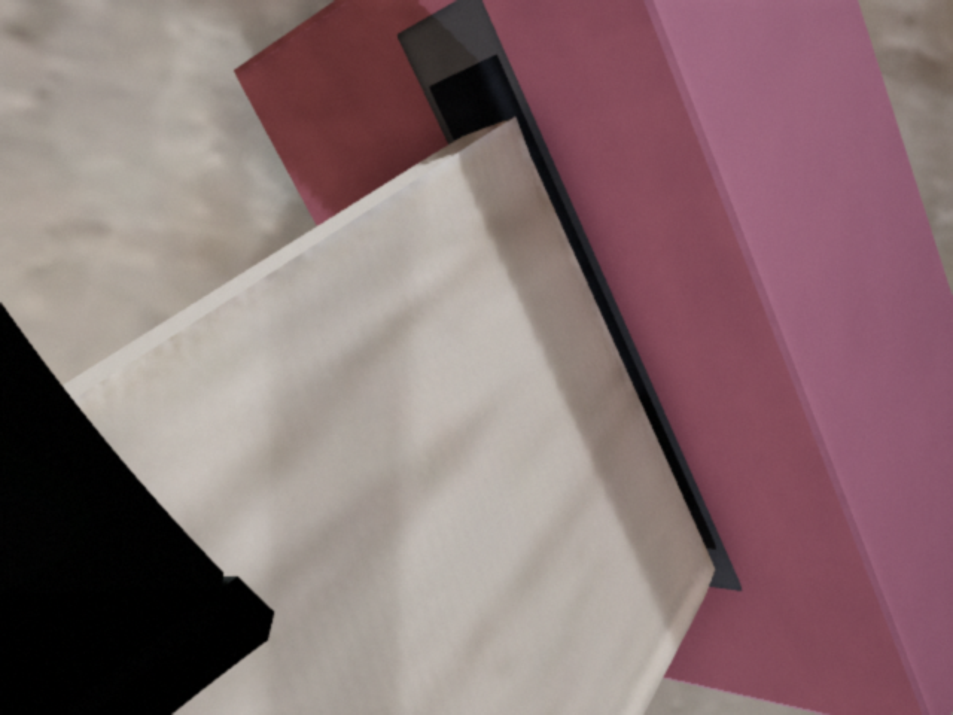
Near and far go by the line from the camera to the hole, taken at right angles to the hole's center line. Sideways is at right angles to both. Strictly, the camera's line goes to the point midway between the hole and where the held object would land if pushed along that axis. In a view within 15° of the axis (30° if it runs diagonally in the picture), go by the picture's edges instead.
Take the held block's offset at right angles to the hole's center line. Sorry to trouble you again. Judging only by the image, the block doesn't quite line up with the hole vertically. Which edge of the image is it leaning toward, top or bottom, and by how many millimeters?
Bottom, 4.3 mm
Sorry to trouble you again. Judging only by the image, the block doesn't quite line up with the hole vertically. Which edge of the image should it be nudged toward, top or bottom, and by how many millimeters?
Top, 4.3 mm
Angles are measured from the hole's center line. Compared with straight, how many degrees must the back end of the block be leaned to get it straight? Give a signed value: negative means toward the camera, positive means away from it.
+6°
